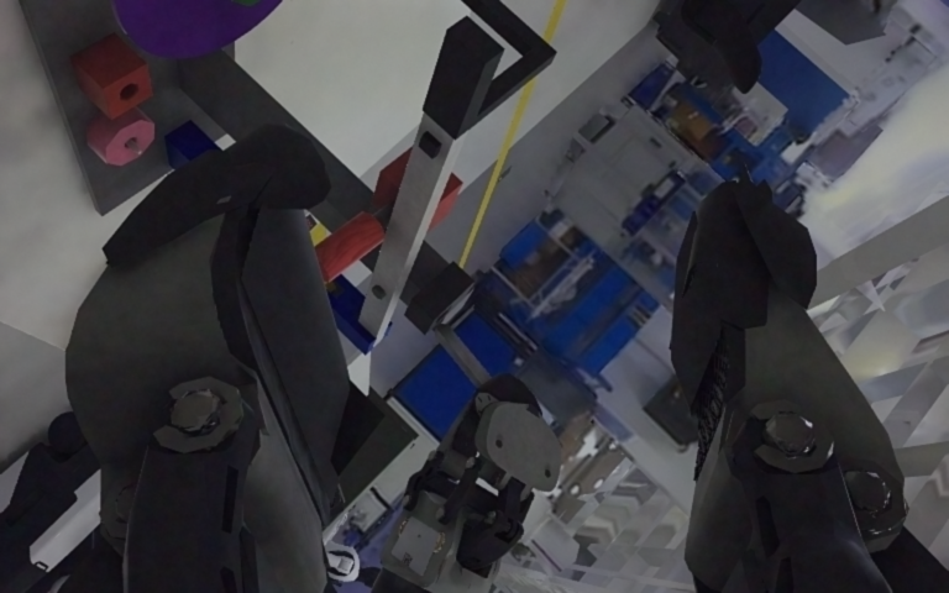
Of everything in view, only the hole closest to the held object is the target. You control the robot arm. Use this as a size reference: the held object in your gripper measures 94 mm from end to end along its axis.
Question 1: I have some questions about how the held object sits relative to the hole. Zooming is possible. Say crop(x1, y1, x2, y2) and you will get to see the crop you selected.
crop(400, 240, 530, 370)
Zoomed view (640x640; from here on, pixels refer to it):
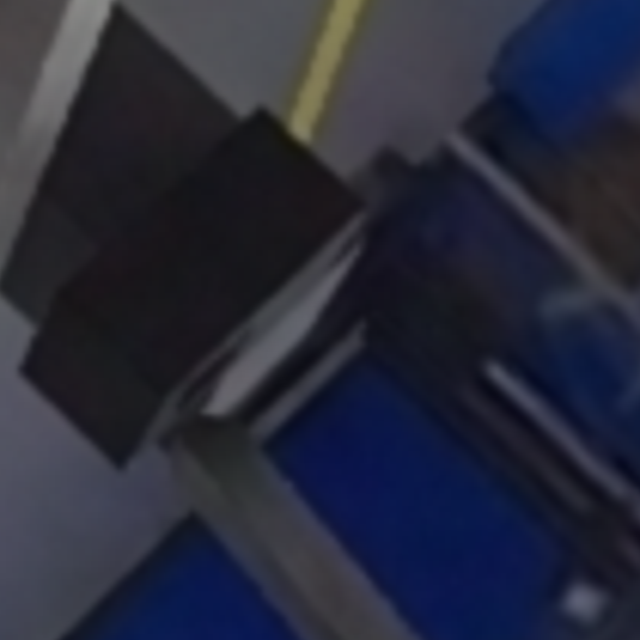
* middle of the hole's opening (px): (213, 370)
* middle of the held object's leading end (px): (186, 429)
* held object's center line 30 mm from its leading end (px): (325, 598)
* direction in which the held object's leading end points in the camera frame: [-0.62, -0.73, 0.27]
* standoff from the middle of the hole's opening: 2.4 mm
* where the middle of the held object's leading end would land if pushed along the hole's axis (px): (173, 417)
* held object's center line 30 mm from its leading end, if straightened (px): (348, 584)
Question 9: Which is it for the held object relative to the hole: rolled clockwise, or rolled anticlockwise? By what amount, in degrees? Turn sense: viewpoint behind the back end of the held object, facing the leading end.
Unclear from this view: somewhere between 33° clockwise and 10° anticlockwise. I'd look again from closer, or from another side.
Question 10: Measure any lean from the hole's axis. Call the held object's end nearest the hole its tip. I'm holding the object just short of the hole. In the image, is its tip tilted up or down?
Up
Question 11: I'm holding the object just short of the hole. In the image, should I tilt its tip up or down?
Down
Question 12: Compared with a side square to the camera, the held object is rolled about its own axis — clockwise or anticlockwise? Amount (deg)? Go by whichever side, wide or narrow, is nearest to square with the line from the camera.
Can't tell exactly from this view: somewhere between 42° clockwise and 0°. I'd look again from closer, or from another side.
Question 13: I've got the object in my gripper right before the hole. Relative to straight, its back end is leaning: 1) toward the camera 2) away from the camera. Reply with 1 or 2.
1
